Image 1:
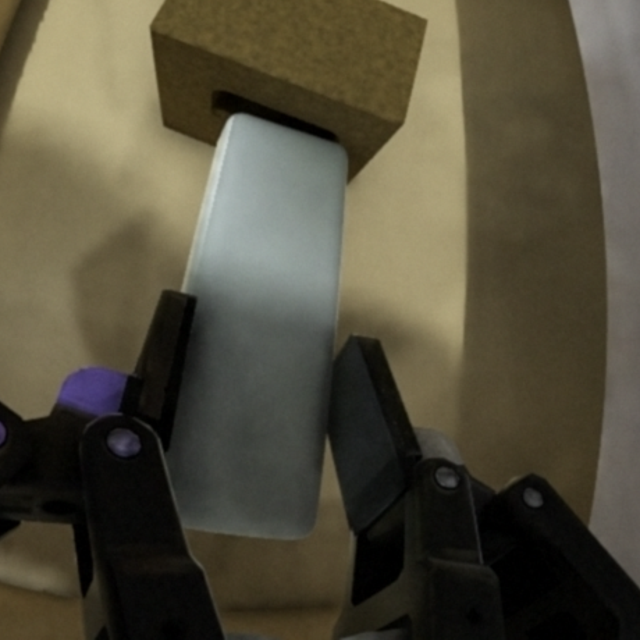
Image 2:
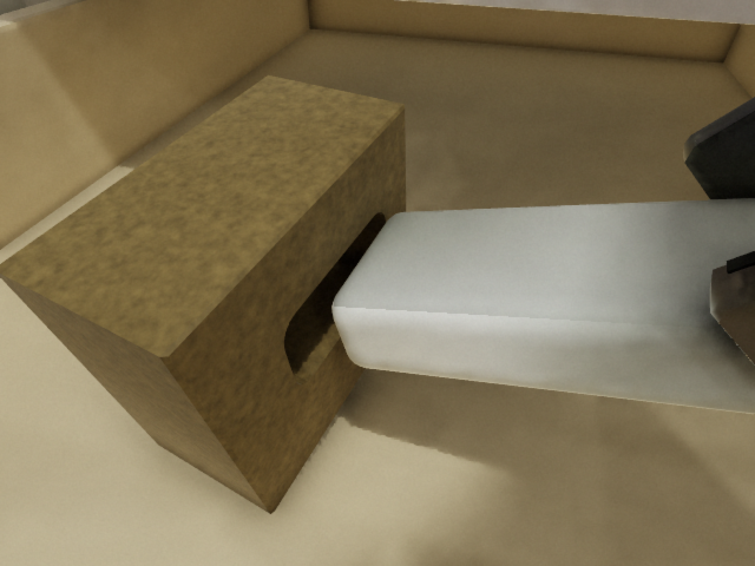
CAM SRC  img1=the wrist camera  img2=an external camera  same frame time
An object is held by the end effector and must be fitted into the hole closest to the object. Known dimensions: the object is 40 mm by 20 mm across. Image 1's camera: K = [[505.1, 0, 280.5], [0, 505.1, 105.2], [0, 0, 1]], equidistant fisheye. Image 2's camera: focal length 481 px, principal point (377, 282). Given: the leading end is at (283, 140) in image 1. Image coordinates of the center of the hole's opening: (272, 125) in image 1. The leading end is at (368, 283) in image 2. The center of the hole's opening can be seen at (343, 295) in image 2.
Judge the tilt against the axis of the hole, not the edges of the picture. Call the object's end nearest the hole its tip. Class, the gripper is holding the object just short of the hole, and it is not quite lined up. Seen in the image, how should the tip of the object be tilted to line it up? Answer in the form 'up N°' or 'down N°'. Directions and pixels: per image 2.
up 16.3°
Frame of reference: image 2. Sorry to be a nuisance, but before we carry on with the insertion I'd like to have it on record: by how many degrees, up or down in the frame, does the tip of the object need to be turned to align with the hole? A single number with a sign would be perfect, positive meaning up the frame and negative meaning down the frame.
+16.3°
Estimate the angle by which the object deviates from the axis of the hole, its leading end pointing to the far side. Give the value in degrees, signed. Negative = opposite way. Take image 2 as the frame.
7.1
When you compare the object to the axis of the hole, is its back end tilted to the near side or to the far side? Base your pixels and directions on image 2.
Near side
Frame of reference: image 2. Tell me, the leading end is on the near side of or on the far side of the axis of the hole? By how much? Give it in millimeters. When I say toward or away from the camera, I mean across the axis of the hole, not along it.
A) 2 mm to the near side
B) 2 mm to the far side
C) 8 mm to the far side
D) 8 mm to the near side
B
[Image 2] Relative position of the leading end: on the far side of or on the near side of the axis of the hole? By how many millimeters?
Far side, 2 mm
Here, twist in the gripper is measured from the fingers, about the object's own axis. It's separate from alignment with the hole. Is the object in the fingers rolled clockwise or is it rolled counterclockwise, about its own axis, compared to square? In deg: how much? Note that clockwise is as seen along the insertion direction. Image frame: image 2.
Counterclockwise, 0.3°
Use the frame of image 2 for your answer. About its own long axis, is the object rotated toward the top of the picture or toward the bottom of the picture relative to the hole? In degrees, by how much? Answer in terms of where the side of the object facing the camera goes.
Up, 7.4°
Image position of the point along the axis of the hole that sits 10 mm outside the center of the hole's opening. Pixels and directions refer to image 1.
(262, 152)
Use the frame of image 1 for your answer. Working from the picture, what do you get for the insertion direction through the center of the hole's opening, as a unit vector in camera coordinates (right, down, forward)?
[0.33, -0.83, 0.46]
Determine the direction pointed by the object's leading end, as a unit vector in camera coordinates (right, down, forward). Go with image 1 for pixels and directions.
[0.12, -0.73, 0.67]
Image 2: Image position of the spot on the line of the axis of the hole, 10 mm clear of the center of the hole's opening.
(381, 309)
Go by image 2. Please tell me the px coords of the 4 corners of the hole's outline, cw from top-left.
(384, 202), (388, 269), (300, 394), (278, 333)
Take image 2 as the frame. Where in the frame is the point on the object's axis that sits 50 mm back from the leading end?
(600, 291)
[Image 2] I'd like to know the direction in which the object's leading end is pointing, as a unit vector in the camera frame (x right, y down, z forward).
[-0.90, -0.03, 0.44]
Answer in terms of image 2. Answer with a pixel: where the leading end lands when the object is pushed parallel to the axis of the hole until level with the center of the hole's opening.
(354, 278)
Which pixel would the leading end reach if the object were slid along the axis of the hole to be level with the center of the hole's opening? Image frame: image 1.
(287, 130)
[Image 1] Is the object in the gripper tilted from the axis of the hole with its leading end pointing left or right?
Left
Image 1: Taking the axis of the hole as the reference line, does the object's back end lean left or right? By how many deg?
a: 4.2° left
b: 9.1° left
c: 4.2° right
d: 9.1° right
d
